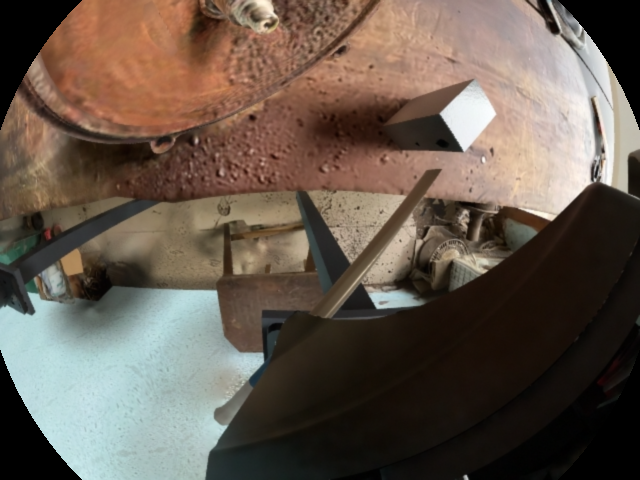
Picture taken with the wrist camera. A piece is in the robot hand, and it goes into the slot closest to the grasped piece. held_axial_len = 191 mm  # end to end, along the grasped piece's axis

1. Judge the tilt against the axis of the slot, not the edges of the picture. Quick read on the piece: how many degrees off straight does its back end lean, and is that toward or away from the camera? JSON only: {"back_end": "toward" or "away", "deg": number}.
{"back_end": "toward", "deg": 11}
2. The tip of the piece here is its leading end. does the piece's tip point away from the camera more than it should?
yes
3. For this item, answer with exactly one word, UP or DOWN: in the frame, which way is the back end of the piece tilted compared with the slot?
DOWN
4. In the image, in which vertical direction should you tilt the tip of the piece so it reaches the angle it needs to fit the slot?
Down
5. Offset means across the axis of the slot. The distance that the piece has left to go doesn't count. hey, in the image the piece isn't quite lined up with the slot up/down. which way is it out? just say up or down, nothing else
down
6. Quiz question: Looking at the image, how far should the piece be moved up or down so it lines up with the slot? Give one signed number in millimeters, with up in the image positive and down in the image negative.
+6.7 mm
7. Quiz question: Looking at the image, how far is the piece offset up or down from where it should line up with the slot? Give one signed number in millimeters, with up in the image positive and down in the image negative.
-6.7 mm
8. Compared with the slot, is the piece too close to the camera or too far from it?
Too close
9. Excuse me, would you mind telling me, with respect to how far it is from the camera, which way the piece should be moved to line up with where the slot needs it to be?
Farther from the camera
